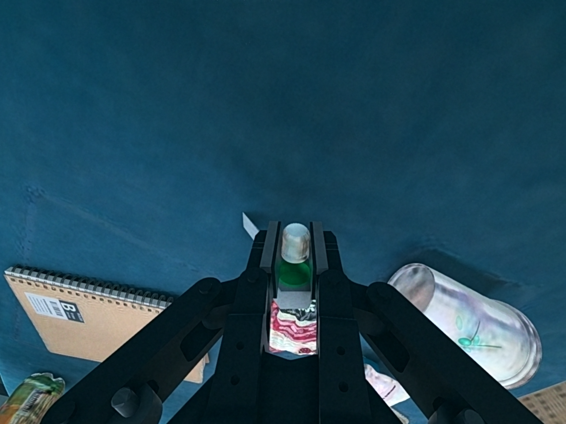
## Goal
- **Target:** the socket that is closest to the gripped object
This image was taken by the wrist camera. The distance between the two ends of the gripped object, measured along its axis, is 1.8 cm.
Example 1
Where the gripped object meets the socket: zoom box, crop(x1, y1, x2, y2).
crop(250, 210, 350, 310)
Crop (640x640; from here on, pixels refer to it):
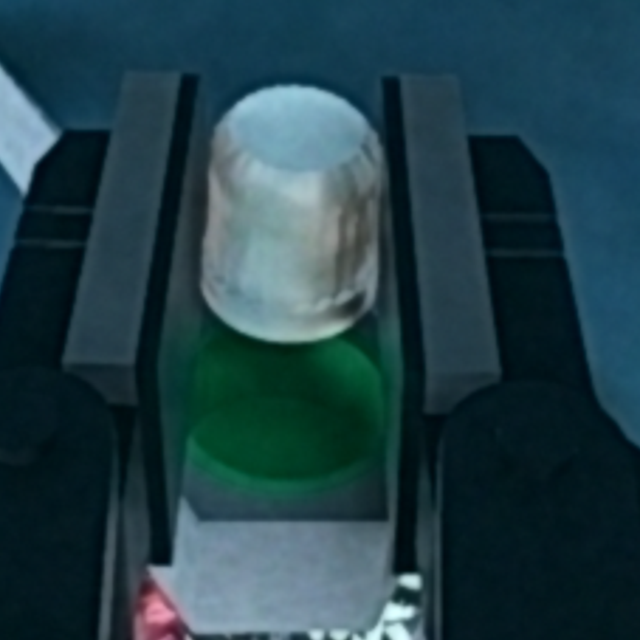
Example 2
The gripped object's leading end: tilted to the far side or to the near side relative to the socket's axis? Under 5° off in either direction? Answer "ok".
ok
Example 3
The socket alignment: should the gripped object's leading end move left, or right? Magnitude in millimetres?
0.5 mm right
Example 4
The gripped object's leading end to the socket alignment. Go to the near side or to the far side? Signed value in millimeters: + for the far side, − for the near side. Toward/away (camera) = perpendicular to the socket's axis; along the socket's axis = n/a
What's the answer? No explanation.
-2.1
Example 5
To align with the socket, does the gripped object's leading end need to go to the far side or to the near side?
near side
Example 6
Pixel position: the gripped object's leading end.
[288, 279]
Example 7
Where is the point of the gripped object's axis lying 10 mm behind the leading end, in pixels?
[294, 196]
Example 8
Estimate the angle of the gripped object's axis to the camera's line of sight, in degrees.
46
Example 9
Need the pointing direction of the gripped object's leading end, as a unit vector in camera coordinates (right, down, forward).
[-0.02, 0.83, 0.56]
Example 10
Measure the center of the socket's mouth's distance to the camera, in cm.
15.0 cm
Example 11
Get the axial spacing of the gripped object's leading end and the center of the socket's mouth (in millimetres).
13.1
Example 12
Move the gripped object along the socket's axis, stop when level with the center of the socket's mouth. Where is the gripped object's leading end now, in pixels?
[279, 380]
